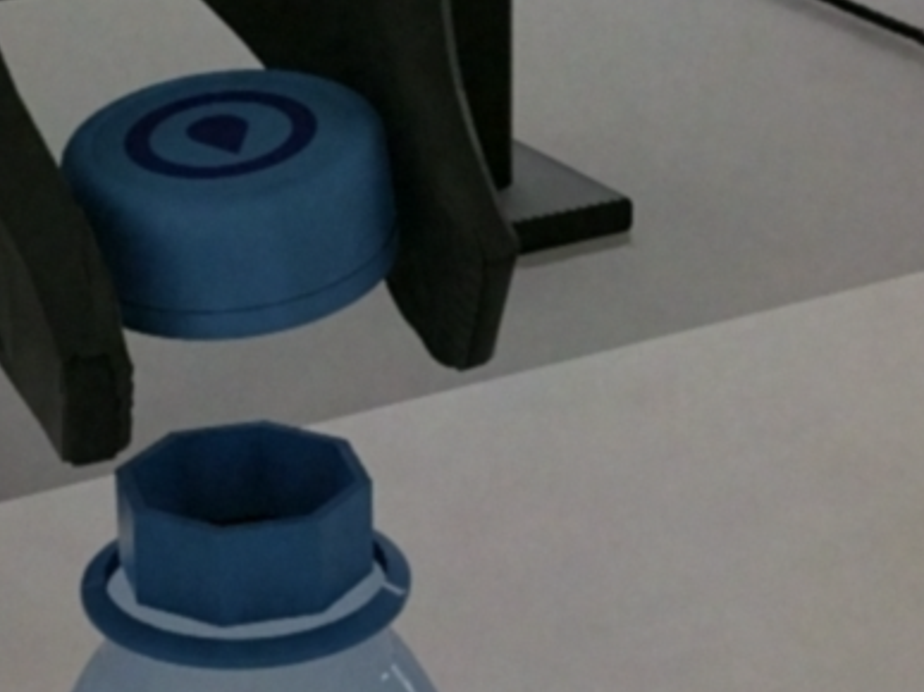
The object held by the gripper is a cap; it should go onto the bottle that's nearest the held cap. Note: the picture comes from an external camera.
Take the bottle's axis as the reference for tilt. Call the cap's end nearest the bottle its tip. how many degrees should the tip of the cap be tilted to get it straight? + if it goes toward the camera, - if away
+7°
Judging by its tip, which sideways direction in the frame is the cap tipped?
Right
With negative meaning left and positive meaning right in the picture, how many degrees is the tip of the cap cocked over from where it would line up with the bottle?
4°
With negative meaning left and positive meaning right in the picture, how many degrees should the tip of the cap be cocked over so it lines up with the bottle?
-4°
